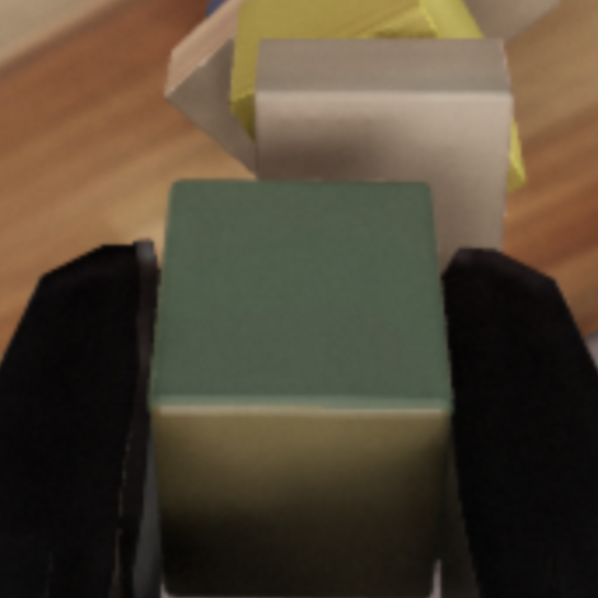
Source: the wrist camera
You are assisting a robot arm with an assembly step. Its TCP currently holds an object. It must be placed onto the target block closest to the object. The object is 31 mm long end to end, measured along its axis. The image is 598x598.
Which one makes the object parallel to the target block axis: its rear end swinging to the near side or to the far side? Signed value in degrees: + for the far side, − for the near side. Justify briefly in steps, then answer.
Leading end at (299, 278)
30 mm back along its center line: (299, 505)
If it were straight, that would be at (294, 472)
The difference has a component of 35.5 px to the far side
At about 7.88 px/mm, that's 35.5 / 7.88 = 4.5 mm
Its rear end leans asin(4.5 / 30) = 9° that way, so its leading end points to the near side
Answer: -9

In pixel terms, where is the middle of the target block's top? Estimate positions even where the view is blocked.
(380, 205)

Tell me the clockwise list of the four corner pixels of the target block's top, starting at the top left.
(252, 93), (516, 94), (499, 308), (257, 306)

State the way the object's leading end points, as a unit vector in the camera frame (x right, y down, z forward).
[0.03, -0.64, 0.77]

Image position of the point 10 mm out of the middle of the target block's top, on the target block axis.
(383, 255)

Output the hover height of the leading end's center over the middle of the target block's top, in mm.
14.0 mm

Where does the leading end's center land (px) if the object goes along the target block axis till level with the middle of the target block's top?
(301, 206)
